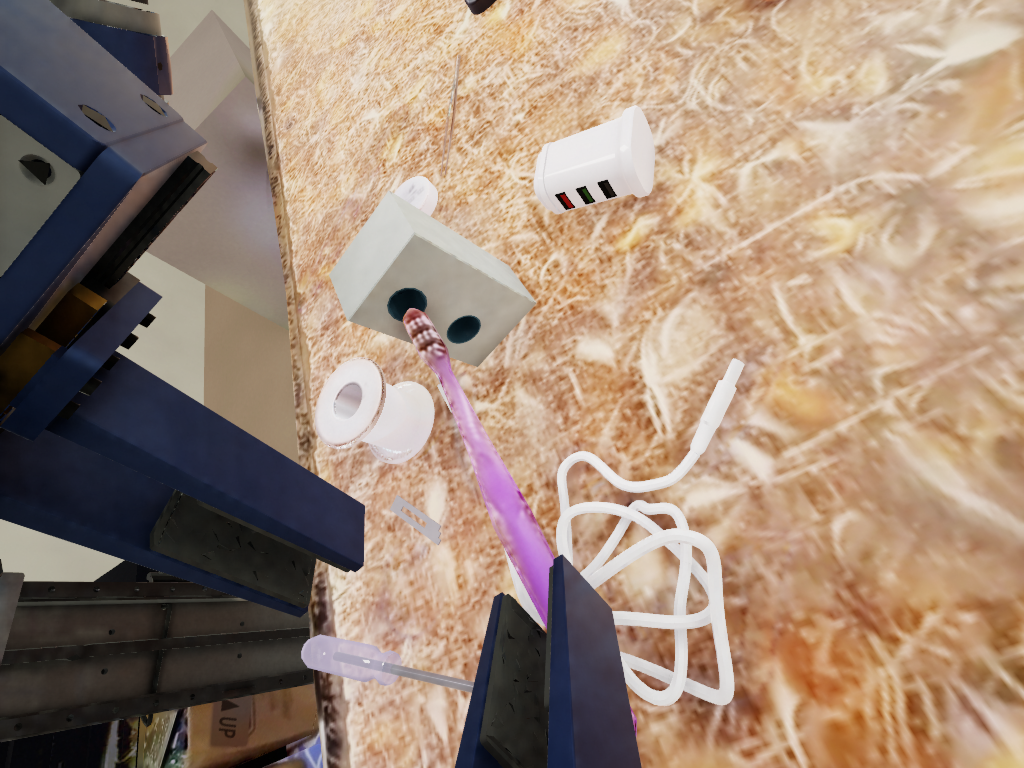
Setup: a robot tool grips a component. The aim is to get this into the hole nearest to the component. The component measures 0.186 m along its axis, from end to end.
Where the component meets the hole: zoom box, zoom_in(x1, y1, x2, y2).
zoom_in(330, 250, 490, 410)
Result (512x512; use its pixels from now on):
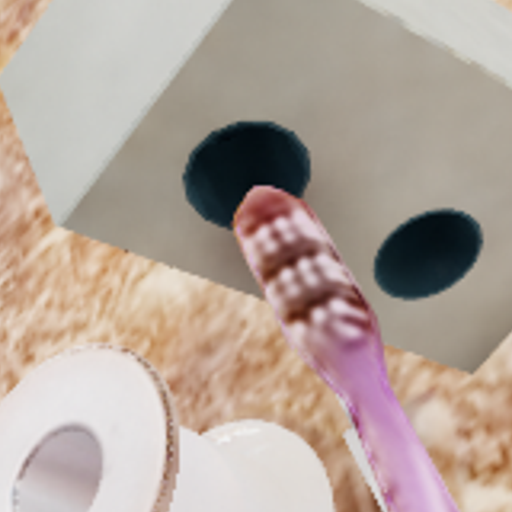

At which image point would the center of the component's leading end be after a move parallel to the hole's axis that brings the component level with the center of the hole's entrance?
(257, 188)

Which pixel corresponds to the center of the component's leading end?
(264, 201)

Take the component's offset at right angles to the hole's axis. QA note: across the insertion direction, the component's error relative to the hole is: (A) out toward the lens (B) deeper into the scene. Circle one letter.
B

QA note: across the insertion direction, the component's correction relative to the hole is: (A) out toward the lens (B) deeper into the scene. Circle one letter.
A

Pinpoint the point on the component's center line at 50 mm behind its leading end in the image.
(395, 464)

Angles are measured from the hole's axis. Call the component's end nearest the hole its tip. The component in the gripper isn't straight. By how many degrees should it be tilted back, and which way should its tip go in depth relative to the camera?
6°, tip away from the camera

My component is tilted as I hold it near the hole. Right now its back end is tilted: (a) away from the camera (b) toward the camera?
a

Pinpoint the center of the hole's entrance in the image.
(247, 177)

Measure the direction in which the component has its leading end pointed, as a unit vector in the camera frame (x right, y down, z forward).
[-0.44, -0.77, 0.47]
